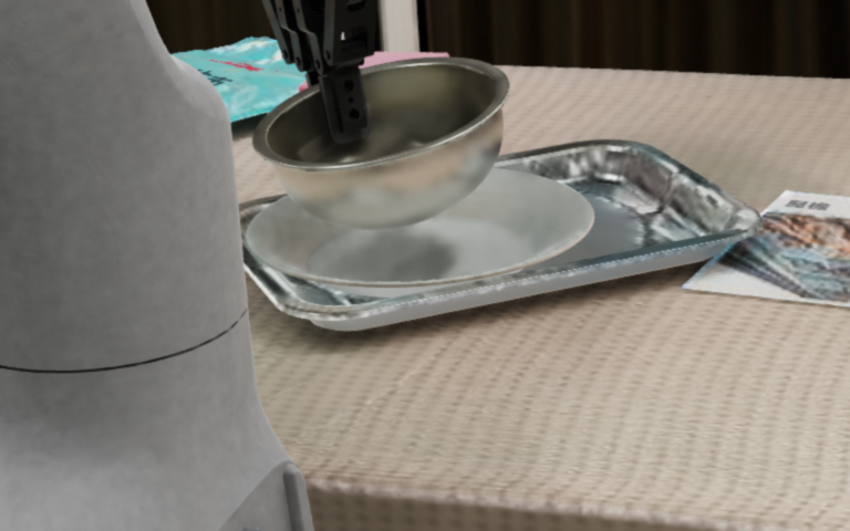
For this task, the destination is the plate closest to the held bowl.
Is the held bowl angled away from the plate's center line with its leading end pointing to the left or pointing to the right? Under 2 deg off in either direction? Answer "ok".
right

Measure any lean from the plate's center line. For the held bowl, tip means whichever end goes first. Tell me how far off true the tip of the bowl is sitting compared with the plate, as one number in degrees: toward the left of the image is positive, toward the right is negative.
-8.7°

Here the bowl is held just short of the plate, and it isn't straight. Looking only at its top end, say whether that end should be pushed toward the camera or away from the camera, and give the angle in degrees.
Away from the camera, 4.3°

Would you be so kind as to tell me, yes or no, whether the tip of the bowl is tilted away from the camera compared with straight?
Yes

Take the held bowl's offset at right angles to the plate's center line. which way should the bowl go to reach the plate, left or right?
right

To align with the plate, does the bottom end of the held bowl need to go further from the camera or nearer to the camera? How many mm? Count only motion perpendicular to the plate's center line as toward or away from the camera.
nearer, 2 mm

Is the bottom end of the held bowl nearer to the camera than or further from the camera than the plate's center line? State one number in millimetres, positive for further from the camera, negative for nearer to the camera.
+2
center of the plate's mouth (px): (418, 221)
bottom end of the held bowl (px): (403, 202)
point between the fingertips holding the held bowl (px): (343, 125)
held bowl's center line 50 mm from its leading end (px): (381, 115)
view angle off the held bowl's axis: 67.1 deg
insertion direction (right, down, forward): [0.07, 0.94, 0.34]
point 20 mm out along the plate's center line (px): (415, 185)
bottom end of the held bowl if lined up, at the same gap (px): (416, 202)
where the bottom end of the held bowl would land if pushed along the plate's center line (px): (404, 221)
